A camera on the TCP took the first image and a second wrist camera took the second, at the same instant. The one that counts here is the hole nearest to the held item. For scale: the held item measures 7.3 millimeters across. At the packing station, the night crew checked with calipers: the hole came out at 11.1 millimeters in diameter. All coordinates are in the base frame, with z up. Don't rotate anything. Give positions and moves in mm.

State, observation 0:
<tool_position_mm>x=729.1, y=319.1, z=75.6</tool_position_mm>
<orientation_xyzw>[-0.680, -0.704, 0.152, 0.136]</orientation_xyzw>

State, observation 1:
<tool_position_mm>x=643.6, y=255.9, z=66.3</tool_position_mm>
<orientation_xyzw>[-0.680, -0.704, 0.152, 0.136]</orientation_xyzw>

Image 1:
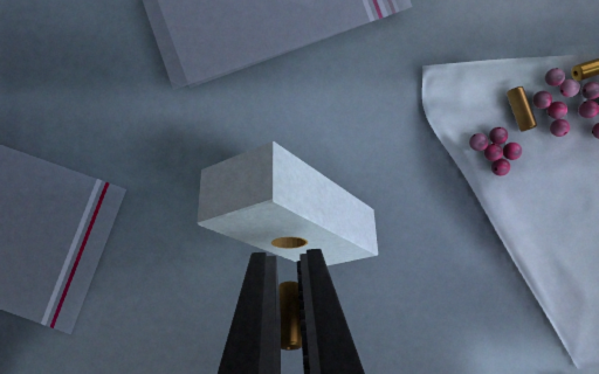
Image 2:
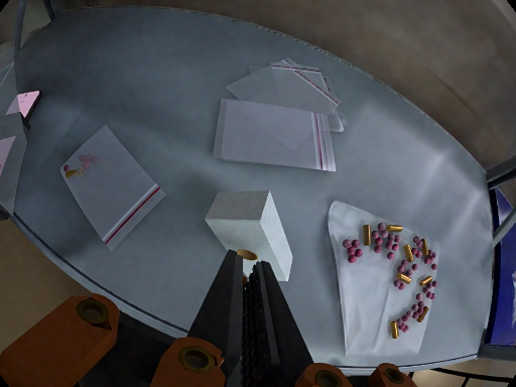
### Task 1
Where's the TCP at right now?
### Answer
x=643.6, y=255.9, z=66.3
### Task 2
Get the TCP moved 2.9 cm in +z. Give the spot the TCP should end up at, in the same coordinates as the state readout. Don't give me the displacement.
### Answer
x=643.6, y=255.9, z=95.3
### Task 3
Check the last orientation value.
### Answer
[-0.680, -0.704, 0.152, 0.136]
